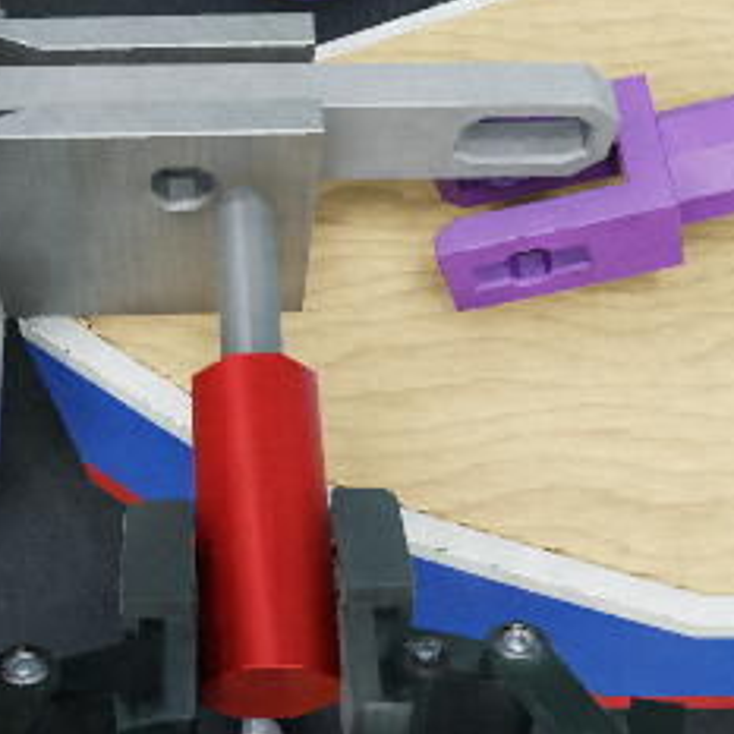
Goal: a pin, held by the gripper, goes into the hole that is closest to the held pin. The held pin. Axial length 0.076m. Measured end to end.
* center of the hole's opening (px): (182, 187)
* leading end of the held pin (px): (242, 193)
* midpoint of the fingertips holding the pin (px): (262, 557)
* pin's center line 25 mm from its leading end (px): (250, 335)
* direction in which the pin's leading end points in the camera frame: [-0.03, -0.71, 0.70]
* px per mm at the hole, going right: 6.8
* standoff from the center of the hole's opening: 3.0 mm
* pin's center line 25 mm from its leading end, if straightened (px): (249, 347)
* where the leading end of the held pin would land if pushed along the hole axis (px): (241, 176)
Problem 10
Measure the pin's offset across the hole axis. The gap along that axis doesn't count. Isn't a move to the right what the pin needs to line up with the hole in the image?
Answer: No
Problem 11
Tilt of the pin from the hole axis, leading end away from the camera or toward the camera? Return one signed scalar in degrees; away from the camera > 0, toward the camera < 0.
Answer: 7
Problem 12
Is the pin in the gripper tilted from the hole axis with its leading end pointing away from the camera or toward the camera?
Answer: away
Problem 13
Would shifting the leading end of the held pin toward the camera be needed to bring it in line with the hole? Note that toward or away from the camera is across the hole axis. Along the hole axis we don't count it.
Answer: no
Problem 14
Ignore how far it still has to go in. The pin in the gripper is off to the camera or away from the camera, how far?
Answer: To the camera, 2.5 mm.
